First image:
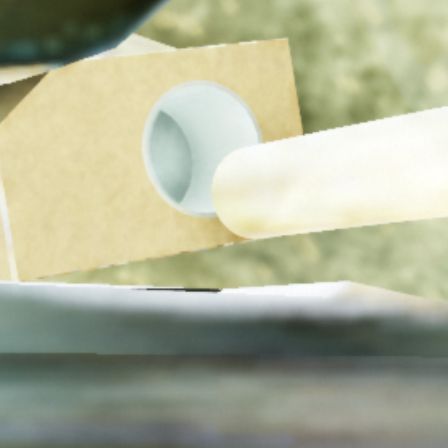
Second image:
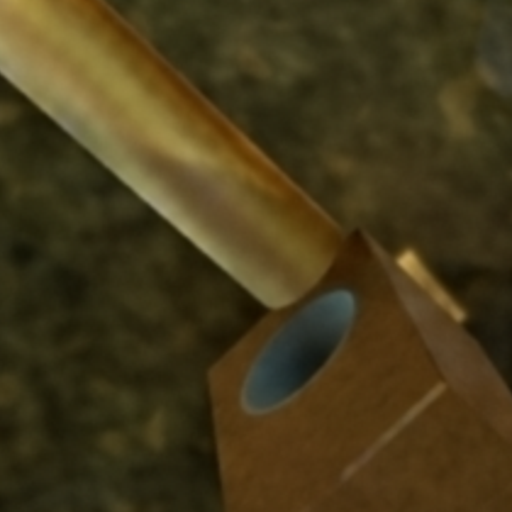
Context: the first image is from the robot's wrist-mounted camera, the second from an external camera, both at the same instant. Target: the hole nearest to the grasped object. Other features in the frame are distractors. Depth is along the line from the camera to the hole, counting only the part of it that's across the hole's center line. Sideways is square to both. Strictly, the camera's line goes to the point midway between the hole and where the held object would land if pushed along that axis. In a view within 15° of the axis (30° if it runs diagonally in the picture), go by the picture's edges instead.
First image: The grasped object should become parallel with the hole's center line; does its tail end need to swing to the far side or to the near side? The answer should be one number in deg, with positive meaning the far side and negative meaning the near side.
1
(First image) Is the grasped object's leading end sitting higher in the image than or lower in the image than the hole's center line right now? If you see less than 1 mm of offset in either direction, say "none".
lower
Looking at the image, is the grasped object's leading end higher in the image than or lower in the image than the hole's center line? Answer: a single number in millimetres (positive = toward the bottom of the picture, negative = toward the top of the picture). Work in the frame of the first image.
7.5
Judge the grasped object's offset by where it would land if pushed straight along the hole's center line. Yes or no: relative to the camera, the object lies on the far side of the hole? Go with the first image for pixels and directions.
Yes
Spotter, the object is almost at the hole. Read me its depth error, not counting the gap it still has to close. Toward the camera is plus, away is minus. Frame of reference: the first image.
-2.7 mm
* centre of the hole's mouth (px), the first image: x=204, y=149
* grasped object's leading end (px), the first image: x=246, y=193
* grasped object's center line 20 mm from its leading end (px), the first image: x=320, y=181
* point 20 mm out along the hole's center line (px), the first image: x=277, y=133
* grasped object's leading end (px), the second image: x=310, y=273
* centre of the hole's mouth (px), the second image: x=298, y=349
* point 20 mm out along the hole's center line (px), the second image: x=175, y=240
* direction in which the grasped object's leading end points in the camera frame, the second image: [0.64, 0.59, 0.49]
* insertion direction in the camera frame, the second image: [0.64, 0.61, 0.47]
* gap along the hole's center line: 4.9 mm
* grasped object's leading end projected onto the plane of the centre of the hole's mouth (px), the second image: x=338, y=299
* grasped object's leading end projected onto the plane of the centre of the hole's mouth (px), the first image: x=229, y=196
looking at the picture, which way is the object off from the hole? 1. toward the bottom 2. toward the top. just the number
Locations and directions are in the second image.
2
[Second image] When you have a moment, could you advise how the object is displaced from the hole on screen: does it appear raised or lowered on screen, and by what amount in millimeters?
Raised, 7.8 mm
